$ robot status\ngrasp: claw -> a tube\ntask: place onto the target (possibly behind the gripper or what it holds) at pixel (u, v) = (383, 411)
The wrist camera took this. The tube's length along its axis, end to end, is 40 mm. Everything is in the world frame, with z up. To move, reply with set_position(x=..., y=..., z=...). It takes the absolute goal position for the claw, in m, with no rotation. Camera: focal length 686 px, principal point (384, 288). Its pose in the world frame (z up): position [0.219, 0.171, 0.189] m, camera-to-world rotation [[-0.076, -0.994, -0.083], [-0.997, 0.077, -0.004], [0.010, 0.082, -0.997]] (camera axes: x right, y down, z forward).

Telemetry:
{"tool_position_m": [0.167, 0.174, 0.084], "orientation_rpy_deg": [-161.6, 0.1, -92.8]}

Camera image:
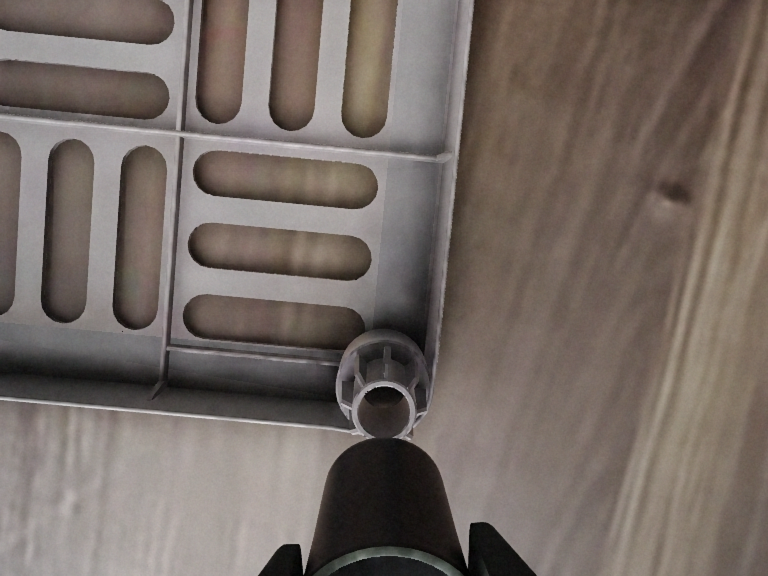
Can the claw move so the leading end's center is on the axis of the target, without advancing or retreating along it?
set_position(x=0.177, y=0.173, z=0.084)
